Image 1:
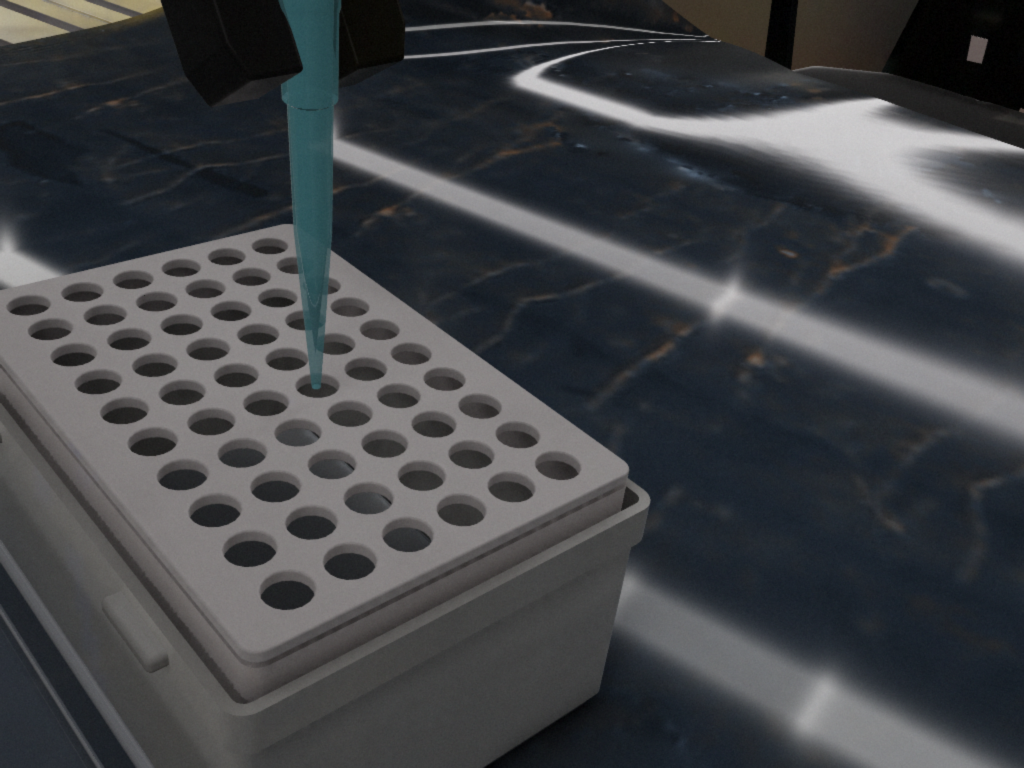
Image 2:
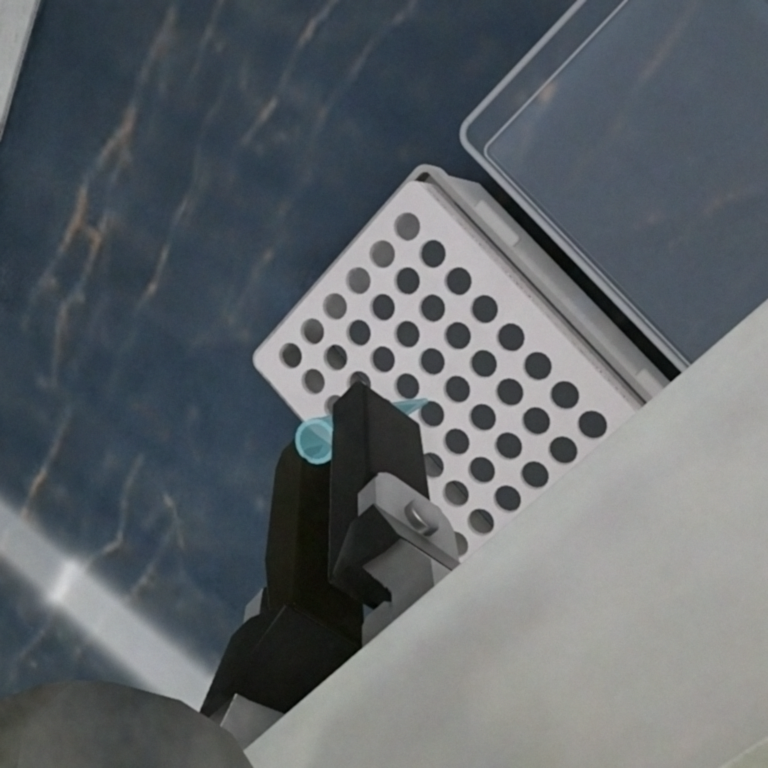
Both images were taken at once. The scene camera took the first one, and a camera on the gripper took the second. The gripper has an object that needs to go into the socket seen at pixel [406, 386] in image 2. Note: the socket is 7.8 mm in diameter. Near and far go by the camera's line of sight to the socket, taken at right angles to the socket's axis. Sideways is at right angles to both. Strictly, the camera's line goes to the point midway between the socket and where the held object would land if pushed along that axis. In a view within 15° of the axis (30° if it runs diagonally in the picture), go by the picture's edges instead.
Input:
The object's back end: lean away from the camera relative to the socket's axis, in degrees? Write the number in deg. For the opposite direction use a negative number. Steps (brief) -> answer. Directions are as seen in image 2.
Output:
If it were straight, the object would be seen about 22° from end-on
It's seen about 20° from end-on
Its back end leans 22 - 20 = 2° toward the camera, so its leading end points away from the camera
So: -2
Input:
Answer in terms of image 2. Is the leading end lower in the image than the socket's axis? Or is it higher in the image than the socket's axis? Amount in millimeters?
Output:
Lower, 5.8 mm
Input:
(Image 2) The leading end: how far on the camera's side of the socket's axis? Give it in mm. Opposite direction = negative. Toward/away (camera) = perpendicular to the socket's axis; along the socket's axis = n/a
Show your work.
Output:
Image 2: leading end at [425, 400], socket at [406, 386]
Image 1: leading end at [316, 386], socket at [349, 413]
Let g be the gap along the axis, d the offset away from image 2's camera, and s the offset downward in image 2
s ≈ 5.8 mm
In image 2 it looks -3.5 mm out along the axis: 0.39 g + 0.92 d - 0.03 s = -3.5
In image 1 it looks 4.6 mm out along the axis: 0.82 g + 0.15 d + 0.55 s = 4.6
Solving: g = 2.6 mm, d = -4.7 mm
So: 4.7
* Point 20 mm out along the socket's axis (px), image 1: [352, 314]
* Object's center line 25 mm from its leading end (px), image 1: [314, 263]
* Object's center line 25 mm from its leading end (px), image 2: [393, 412]
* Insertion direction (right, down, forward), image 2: [0.39, -0.14, 0.91]
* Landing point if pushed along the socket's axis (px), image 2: [428, 399]
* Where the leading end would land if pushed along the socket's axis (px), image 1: [316, 398]
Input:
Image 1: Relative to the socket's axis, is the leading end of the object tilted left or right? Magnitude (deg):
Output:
Right, 1°
